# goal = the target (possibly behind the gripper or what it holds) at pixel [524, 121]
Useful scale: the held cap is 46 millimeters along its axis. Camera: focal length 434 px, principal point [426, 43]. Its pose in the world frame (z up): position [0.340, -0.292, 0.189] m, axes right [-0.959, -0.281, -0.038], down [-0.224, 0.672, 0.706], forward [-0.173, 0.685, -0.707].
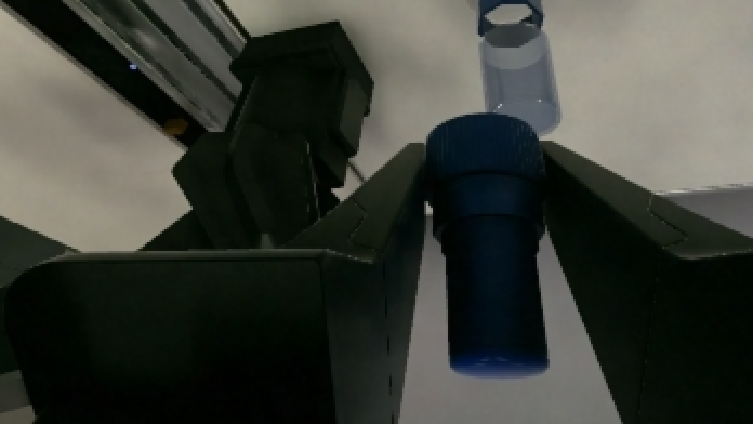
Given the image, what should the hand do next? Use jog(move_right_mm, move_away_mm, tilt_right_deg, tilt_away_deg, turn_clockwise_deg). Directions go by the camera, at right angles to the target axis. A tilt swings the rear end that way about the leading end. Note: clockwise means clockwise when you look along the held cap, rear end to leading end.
jog(11.5, 8.2, -1, -1, 0)
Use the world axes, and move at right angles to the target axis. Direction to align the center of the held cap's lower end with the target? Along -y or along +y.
+y
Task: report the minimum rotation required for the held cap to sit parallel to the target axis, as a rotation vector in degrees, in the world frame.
[0, 1, 0]
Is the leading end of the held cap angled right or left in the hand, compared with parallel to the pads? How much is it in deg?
1 degree right
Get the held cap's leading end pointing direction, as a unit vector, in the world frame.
[0.02, -0.01, -1.00]
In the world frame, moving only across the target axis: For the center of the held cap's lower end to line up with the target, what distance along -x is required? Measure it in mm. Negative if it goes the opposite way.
+14
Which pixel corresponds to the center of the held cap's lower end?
[481, 144]
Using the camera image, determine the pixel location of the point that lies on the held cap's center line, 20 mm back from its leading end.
[487, 226]
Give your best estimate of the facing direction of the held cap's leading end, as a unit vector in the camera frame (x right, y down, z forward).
[0.02, -0.72, 0.70]
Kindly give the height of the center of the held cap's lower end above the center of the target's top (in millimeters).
12
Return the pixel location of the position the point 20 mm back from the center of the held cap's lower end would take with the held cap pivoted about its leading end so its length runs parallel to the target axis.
[486, 226]
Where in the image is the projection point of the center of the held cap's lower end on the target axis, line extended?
[529, 159]
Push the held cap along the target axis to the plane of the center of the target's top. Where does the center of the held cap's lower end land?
[479, 106]
